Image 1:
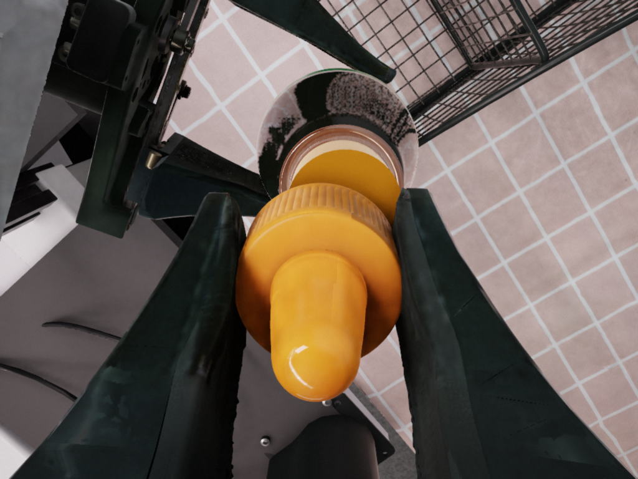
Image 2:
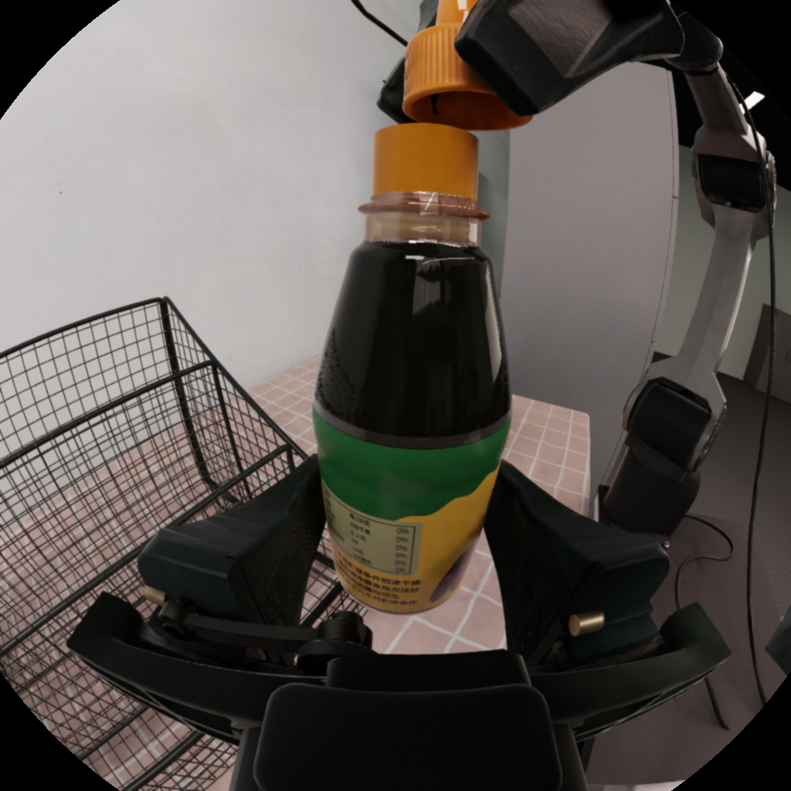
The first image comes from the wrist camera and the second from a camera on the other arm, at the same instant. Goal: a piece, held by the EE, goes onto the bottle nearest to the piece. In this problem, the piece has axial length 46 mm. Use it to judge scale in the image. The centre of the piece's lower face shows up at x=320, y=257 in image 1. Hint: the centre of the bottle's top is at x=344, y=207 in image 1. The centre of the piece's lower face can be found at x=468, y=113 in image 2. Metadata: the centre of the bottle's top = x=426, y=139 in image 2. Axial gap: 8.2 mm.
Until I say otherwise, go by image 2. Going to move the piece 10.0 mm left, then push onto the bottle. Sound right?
Yes. It's already straight, so go ahead.
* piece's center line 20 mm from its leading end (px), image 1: x=318, y=295
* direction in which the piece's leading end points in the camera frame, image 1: [0.02, -0.29, 0.96]
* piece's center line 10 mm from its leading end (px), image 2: x=467, y=80
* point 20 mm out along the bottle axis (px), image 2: x=427, y=72
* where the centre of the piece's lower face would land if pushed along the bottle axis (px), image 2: x=467, y=142
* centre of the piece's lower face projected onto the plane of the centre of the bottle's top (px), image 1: x=321, y=244
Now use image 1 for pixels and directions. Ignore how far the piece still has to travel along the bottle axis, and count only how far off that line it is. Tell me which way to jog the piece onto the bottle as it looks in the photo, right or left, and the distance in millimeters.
Right, 5.4 millimeters
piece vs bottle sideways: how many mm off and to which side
5.4 mm, left
